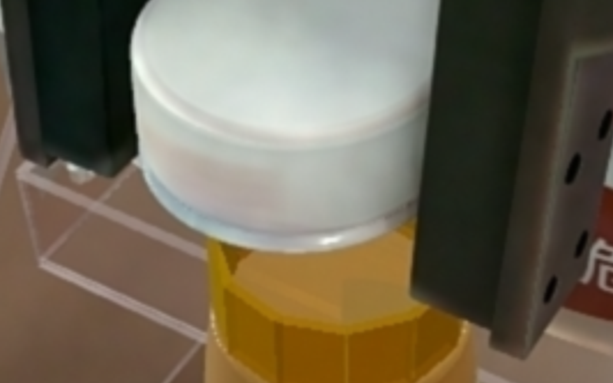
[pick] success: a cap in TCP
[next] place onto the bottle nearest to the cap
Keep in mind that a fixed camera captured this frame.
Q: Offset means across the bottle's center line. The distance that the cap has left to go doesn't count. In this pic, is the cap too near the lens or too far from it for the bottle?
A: Too far
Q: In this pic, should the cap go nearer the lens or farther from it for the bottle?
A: Nearer
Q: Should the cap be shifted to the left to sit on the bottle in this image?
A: No
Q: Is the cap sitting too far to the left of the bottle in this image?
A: Yes
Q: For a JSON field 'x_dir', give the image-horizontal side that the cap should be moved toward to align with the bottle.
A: right
